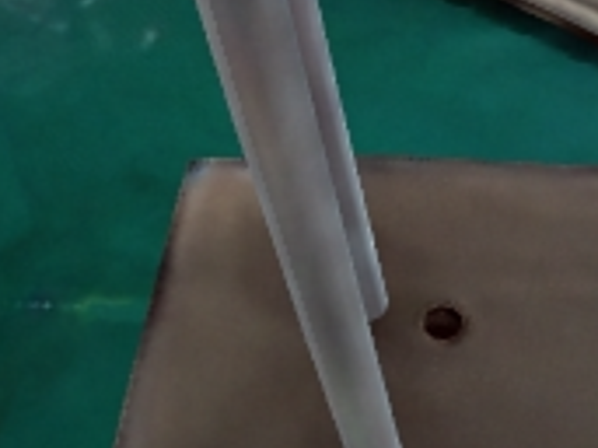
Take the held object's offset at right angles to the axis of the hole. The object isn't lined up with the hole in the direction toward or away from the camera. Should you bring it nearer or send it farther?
Nearer

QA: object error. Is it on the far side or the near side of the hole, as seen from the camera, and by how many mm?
Far side, 2.5 mm

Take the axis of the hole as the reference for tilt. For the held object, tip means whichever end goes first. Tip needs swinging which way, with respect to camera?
Toward the camera.

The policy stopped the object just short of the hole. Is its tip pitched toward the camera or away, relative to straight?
Its tip is pitched away from the camera.

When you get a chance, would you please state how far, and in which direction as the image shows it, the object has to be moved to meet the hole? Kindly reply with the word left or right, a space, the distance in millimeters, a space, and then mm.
right 8.2 mm

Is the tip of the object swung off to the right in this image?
Yes.
